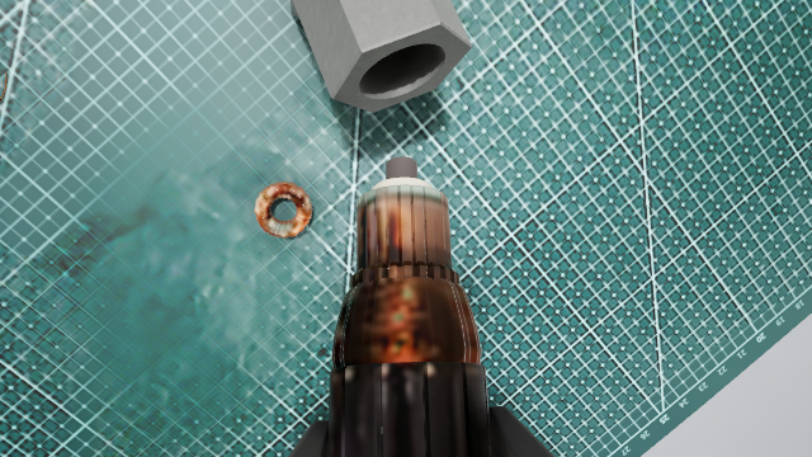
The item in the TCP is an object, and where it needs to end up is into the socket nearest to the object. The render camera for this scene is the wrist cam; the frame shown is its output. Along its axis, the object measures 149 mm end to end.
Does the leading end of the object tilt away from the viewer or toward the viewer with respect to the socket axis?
away
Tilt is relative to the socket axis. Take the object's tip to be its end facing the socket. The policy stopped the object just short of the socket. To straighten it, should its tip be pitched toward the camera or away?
Its tip should be pitched toward the camera.
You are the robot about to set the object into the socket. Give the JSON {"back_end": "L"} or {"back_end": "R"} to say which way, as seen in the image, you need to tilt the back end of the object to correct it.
{"back_end": "R"}
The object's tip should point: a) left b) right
a
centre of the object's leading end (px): (401, 162)
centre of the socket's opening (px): (403, 73)
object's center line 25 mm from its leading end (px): (404, 275)
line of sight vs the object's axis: 65°
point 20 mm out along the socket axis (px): (437, 152)
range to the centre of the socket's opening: 13.0 cm
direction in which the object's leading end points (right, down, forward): [-0.03, -0.95, 0.31]
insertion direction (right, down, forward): [-0.37, -0.91, 0.20]
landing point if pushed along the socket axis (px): (369, 86)
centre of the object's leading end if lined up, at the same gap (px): (435, 149)
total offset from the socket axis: 8 mm
